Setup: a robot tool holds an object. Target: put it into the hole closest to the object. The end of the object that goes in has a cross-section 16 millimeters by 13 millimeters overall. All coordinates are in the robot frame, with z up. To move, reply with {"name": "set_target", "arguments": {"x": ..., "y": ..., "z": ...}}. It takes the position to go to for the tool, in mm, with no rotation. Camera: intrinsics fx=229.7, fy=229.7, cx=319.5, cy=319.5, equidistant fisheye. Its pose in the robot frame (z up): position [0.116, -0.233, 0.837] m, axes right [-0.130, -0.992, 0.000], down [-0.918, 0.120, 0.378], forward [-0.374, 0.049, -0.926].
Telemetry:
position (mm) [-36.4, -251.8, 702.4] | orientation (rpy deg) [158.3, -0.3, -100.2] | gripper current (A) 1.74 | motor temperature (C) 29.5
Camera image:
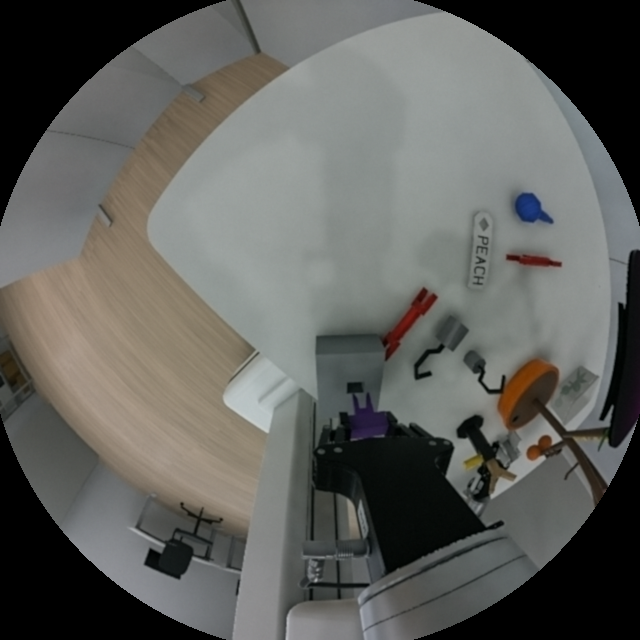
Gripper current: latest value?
1.74 A
